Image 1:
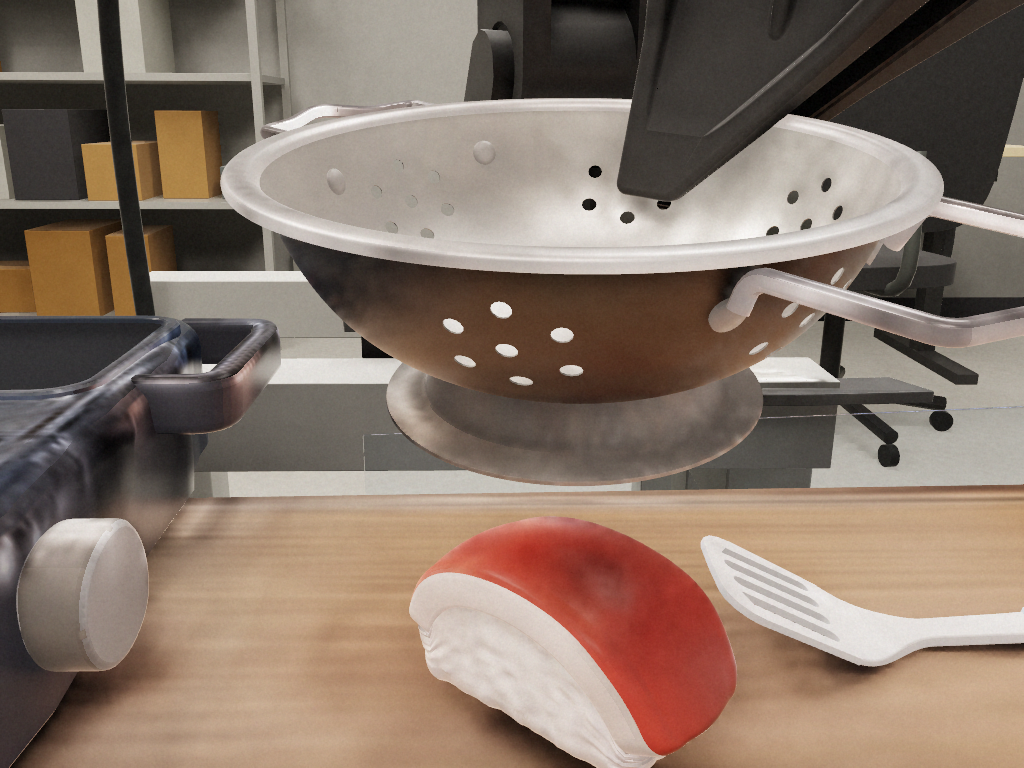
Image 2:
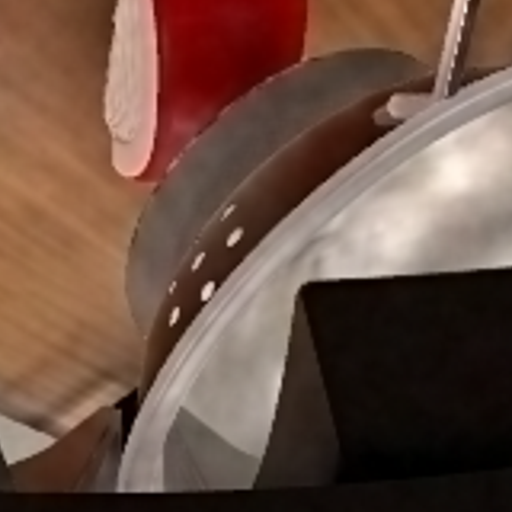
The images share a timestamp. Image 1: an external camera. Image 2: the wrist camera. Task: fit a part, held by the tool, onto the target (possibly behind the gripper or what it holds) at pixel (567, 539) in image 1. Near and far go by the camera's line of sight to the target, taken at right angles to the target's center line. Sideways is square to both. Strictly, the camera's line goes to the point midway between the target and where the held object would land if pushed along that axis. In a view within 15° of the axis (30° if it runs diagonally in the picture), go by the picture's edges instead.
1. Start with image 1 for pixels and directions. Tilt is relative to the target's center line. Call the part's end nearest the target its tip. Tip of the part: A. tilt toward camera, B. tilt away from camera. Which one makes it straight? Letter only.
A
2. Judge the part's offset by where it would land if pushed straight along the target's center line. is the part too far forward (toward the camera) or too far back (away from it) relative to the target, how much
too far forward, 2.4 mm
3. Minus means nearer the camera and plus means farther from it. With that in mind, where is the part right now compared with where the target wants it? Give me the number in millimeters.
-2.4 mm
